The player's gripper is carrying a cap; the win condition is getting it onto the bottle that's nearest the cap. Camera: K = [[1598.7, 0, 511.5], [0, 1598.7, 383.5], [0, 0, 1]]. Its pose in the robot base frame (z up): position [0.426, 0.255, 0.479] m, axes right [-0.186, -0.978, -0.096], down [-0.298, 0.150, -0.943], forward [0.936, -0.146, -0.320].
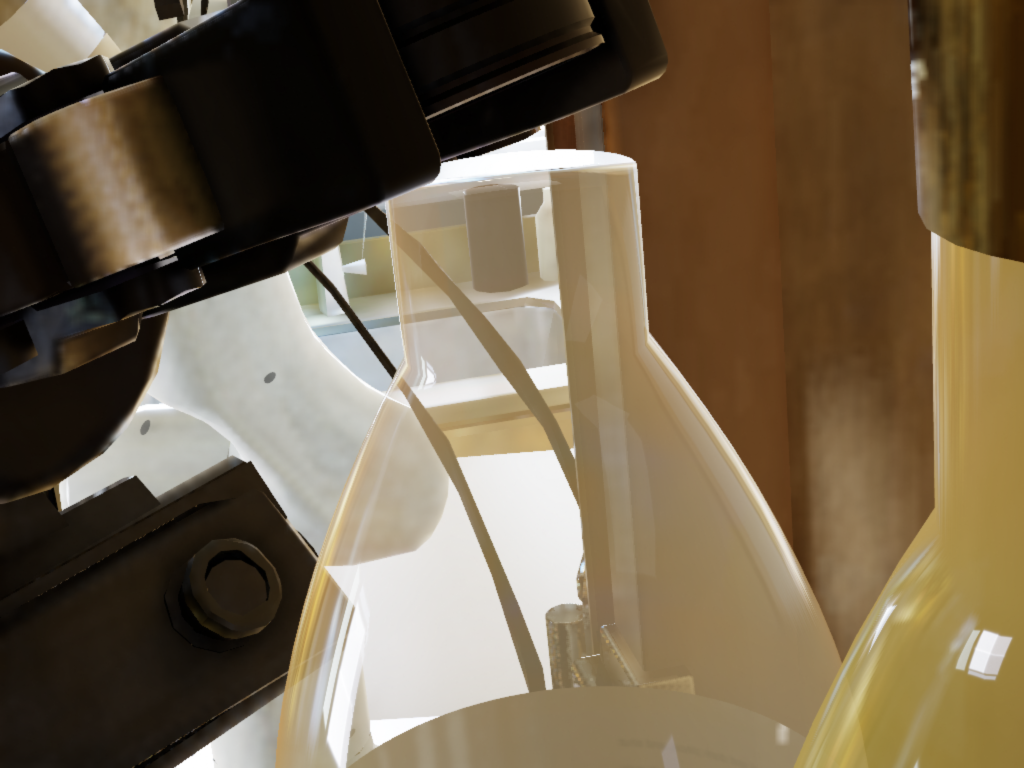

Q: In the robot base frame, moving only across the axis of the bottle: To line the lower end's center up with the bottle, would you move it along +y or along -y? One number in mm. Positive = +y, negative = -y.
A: -3.2
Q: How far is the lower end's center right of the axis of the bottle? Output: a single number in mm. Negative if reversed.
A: -3.6
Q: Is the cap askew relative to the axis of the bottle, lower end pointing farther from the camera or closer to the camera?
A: closer
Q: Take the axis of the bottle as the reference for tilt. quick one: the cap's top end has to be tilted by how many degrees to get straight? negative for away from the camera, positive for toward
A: +9°
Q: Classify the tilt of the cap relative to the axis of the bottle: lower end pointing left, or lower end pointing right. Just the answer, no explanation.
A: right
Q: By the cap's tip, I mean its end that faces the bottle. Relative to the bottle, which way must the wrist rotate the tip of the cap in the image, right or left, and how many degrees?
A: Left, 17 degrees
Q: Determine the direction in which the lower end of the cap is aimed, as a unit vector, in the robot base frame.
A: [-0.20, -0.27, -0.94]
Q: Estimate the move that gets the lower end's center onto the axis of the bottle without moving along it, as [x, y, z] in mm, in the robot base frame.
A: [-2.5, -3.2, 0.0]
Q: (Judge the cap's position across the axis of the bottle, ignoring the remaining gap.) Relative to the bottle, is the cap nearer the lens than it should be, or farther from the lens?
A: Farther
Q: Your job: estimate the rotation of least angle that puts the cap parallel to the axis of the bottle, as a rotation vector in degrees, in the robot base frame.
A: [16, -12, 0]
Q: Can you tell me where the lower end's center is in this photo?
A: (466, 104)
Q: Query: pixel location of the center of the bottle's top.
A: (509, 175)
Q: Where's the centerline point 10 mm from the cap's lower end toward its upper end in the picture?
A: (425, 9)
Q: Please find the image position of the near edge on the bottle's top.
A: (514, 202)
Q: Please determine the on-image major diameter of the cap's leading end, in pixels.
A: 302 px
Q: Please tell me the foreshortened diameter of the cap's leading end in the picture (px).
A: 5 px
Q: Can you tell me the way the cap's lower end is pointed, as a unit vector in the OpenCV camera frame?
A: [0.39, 0.91, 0.15]
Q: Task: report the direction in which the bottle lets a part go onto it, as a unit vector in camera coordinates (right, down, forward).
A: [0.10, 0.94, 0.32]
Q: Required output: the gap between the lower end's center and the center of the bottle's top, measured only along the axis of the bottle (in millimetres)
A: 7.1 mm
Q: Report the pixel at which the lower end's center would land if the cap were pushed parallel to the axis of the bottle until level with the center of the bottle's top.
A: (473, 175)
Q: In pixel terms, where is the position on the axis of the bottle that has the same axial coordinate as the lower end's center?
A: (502, 104)
